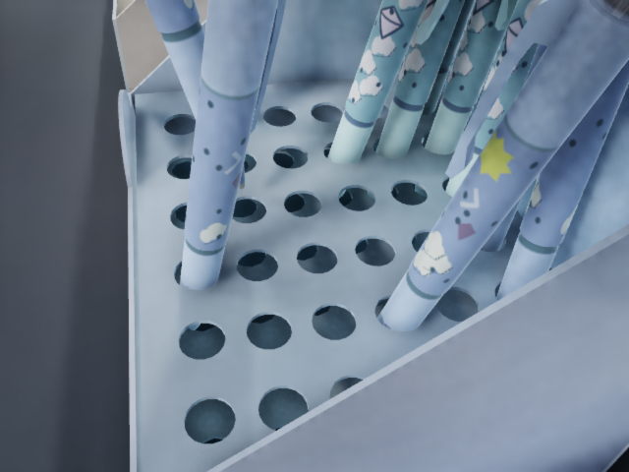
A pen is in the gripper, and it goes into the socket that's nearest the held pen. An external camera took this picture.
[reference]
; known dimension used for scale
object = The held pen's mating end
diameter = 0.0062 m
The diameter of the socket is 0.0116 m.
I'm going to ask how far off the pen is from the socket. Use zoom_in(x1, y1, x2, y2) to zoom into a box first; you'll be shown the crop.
zoom_in(190, 140, 290, 240)
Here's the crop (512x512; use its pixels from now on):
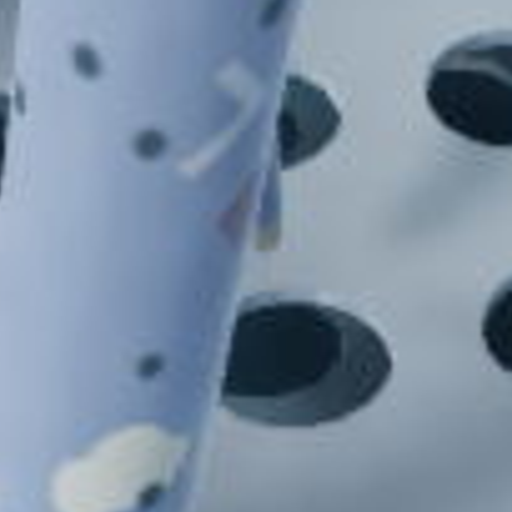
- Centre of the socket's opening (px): [294, 357]
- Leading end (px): [264, 241]
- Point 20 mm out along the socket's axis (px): [282, 94]
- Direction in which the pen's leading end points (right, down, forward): [0.22, 0.72, 0.66]
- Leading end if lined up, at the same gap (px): [291, 285]
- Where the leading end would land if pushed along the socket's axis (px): [267, 313]

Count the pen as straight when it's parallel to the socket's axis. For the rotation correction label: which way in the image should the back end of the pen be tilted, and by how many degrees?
Right, 15°

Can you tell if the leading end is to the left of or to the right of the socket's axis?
Left

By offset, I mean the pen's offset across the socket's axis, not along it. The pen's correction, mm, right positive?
1.4 mm

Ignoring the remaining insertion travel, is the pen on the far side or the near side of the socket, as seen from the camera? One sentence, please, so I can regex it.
It is on the far side.
